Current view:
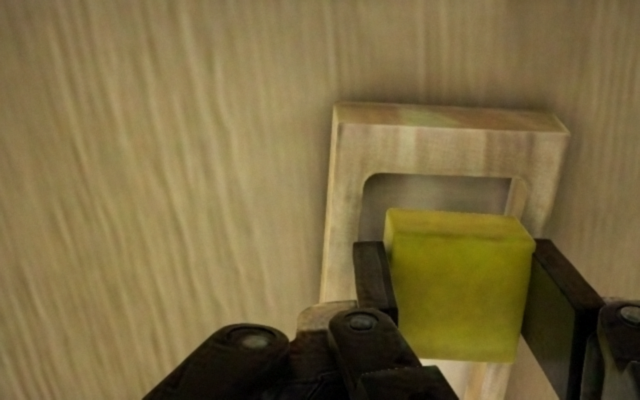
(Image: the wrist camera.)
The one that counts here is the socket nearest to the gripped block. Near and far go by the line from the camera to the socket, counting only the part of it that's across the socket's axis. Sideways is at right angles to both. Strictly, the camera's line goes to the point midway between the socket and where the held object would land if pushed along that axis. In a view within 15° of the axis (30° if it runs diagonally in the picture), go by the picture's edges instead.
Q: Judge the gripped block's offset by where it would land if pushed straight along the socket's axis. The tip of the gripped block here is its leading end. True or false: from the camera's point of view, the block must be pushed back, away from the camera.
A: False
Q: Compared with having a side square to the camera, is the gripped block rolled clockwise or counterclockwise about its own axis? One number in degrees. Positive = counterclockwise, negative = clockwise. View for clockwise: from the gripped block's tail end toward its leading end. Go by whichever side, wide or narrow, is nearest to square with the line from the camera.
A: -28
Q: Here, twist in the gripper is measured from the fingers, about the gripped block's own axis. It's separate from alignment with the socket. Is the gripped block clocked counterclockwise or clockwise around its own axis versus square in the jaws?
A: clockwise
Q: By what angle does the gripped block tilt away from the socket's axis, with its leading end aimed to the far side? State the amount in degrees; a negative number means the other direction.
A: 11
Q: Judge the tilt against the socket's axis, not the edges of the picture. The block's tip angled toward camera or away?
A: away
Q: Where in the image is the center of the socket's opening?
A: [436, 245]
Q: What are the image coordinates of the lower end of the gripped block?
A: [443, 269]
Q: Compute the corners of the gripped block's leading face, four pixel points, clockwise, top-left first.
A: [386, 206], [516, 214], [497, 329], [373, 321]
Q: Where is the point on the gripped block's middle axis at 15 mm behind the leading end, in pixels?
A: [455, 297]
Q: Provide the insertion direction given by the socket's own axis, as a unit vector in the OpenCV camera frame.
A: [-0.05, -0.49, 0.87]
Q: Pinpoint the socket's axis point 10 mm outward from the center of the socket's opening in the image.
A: [445, 267]
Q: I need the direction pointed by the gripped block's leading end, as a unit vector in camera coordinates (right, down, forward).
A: [-0.01, -0.32, 0.95]
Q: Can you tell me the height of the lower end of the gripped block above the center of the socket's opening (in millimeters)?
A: 5 mm
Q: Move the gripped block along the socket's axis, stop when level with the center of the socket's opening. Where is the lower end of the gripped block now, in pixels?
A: [439, 257]
